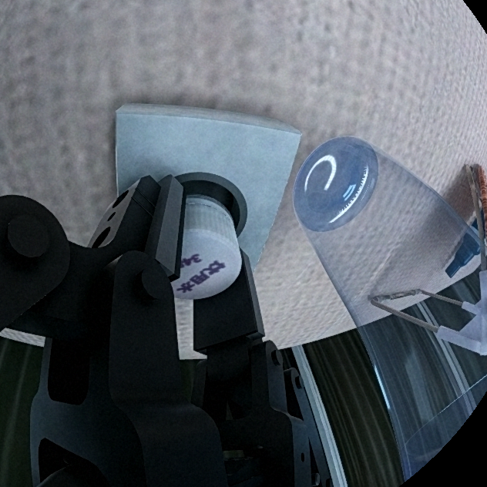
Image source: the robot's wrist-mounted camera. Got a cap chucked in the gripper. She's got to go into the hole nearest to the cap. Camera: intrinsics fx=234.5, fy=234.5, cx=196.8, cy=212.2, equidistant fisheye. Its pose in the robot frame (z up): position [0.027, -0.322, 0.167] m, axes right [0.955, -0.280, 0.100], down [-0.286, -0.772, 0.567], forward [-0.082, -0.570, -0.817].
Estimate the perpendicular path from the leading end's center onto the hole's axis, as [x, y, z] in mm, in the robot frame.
[2.7, 1.3, 0.0]
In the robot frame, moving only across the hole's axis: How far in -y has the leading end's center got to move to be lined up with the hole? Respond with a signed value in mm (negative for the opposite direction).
-1
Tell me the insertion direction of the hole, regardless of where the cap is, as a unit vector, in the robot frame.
[0.00, 0.00, -1.00]
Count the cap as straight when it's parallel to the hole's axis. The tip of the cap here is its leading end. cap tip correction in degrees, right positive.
-3
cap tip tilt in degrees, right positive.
3
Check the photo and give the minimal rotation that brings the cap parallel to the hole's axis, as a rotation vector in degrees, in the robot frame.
[3, 2, 0]
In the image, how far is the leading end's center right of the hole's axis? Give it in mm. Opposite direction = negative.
-2
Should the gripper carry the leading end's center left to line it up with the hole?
No
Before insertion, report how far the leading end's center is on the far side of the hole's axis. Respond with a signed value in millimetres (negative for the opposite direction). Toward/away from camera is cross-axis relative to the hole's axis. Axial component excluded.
+2
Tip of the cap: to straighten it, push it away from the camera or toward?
Toward
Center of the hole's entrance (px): [195, 220]
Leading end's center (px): [190, 232]
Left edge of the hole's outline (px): [151, 227]
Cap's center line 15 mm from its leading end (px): [192, 261]
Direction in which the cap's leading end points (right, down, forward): [-0.05, -0.54, 0.84]
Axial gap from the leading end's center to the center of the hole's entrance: 4 mm
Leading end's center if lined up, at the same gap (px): [197, 227]
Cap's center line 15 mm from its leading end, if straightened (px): [194, 262]
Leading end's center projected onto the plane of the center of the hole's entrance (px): [189, 225]
